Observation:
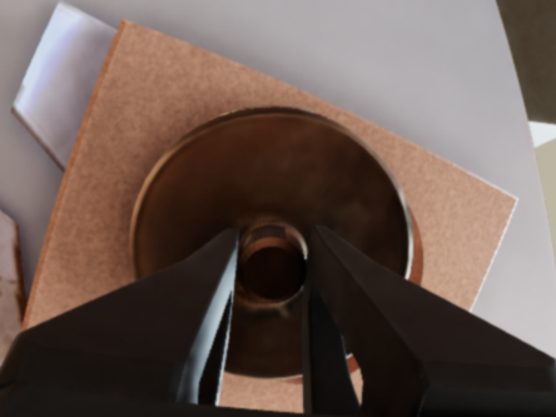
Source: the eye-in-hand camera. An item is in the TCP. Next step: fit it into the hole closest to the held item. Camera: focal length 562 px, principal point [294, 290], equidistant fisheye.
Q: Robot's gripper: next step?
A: Swing the item's back end 16° right, pivoting on its leading end. Shift the item 19.2 mm right and 16.8 mm down in the image. Then slide it straight in.
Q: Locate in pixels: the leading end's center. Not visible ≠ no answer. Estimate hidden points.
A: [271, 239]
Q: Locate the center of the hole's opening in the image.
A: [322, 279]
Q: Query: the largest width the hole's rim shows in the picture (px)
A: 232
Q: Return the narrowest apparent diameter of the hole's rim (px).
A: 205
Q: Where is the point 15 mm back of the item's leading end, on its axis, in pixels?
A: [271, 256]
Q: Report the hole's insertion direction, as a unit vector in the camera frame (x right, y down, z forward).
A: [-0.32, -0.32, 0.89]
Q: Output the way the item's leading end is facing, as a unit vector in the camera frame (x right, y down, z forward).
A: [-0.05, -0.35, 0.93]
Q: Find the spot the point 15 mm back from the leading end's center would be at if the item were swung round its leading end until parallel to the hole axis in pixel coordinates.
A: [289, 253]
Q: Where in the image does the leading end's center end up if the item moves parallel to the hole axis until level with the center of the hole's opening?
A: [259, 229]
